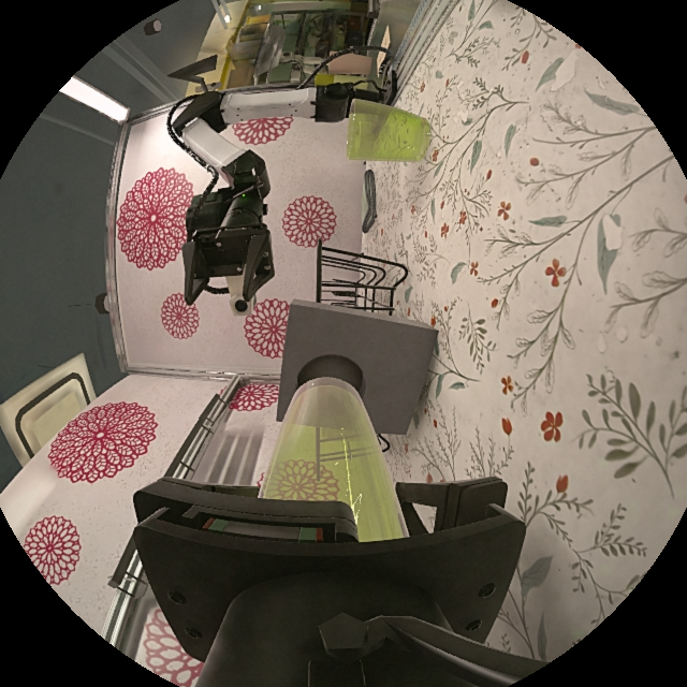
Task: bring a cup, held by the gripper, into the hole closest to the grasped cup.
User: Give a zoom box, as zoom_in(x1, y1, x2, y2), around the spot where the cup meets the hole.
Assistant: zoom_in(190, 260, 460, 530)
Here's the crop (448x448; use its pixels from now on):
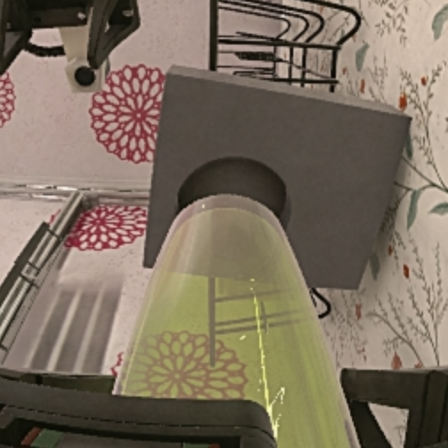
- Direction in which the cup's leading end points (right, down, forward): [-0.06, -0.40, 0.91]
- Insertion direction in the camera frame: [-0.09, -0.29, 0.95]
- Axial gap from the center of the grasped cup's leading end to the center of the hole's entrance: 35 mm
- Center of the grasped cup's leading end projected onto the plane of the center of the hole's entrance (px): (224, 212)

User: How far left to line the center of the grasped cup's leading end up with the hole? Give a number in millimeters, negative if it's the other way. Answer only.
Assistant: -5

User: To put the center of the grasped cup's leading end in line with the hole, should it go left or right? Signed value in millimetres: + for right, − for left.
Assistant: 5

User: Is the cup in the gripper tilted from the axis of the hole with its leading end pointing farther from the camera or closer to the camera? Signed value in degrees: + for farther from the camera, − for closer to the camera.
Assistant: -7

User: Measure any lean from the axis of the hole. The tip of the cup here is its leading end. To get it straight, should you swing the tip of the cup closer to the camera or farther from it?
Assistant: farther
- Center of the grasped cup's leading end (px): (226, 241)

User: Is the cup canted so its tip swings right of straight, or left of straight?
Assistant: Right
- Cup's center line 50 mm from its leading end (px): (227, 311)
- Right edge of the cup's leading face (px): (283, 238)
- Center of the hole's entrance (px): (233, 211)
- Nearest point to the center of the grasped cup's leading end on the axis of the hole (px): (236, 241)
